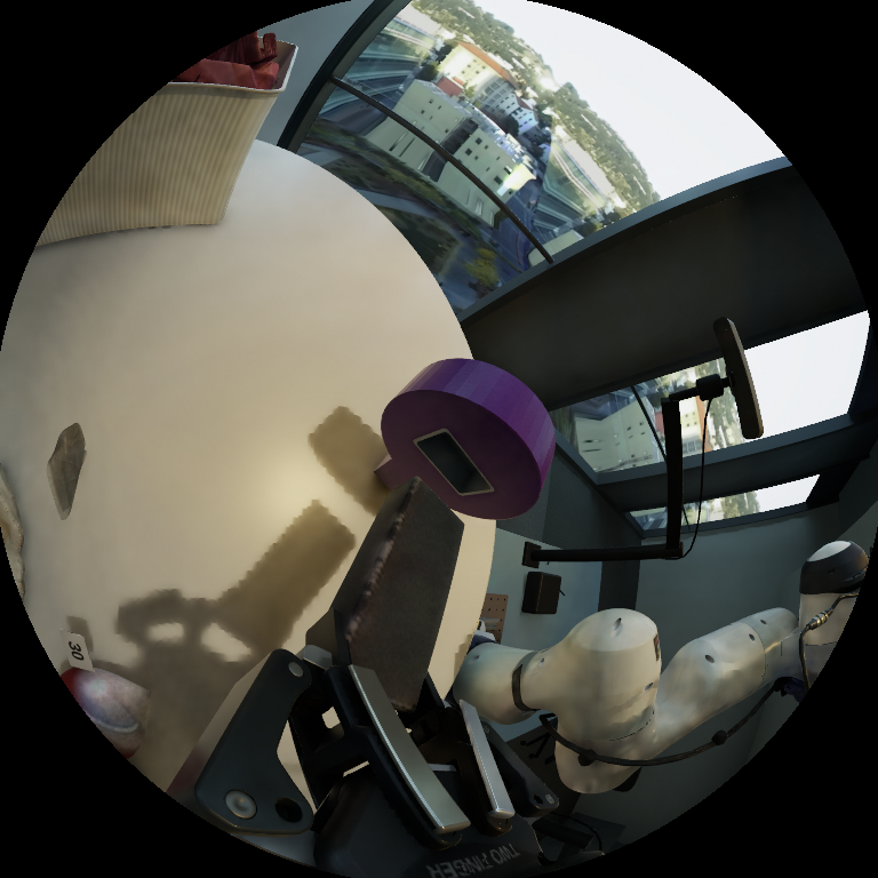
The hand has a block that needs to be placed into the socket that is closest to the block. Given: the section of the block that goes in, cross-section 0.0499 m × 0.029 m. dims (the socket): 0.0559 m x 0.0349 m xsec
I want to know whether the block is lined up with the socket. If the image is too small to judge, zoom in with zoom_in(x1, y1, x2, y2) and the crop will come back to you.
zoom_in(220, 440, 610, 830)
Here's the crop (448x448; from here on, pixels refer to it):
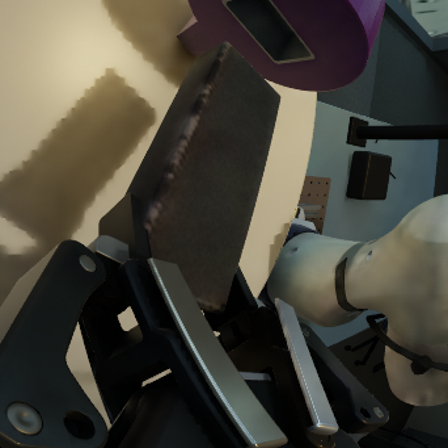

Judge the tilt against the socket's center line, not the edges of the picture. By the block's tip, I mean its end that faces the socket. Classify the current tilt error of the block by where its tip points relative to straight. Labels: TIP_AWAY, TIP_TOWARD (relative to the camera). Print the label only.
TIP_AWAY

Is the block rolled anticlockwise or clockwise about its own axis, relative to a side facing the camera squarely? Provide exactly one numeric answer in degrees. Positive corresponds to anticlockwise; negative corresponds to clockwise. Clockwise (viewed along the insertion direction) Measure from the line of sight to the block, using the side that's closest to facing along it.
-33

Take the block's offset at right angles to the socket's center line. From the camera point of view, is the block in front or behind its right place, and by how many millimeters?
Behind, 2.8 mm

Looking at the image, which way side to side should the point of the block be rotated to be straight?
Right

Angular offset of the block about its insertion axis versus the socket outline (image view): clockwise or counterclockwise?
counterclockwise

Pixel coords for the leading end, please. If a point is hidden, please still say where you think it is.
[239, 76]

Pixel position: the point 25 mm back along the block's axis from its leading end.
[226, 109]

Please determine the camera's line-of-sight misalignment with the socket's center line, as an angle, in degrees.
56 degrees

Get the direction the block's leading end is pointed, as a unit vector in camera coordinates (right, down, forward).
[0.23, -0.53, 0.81]

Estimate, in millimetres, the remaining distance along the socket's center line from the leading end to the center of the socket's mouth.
36.8 mm

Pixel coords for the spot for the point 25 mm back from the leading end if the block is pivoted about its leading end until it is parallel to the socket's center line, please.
[216, 110]

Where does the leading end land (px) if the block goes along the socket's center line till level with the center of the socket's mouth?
[267, 31]
